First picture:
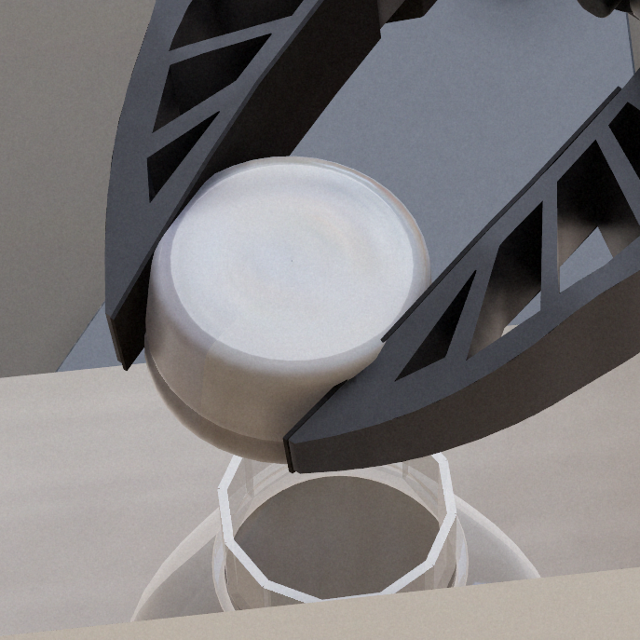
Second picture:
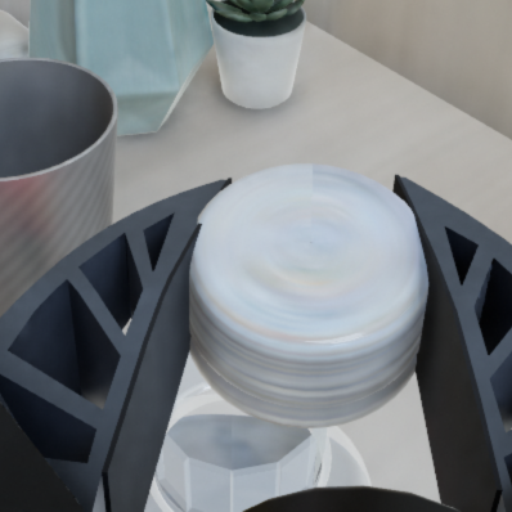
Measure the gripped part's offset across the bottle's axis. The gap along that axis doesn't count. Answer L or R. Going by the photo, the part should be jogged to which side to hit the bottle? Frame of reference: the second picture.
L

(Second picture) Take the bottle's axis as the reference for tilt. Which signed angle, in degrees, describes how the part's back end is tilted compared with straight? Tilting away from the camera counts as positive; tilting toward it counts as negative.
-4.7°

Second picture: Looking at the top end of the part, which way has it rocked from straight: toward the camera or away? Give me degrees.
Toward the camera, 4.7°

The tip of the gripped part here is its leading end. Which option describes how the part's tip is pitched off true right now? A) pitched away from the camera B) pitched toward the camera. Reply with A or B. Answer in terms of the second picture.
A

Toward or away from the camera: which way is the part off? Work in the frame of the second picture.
Toward the camera

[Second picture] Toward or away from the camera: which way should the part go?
Away from the camera
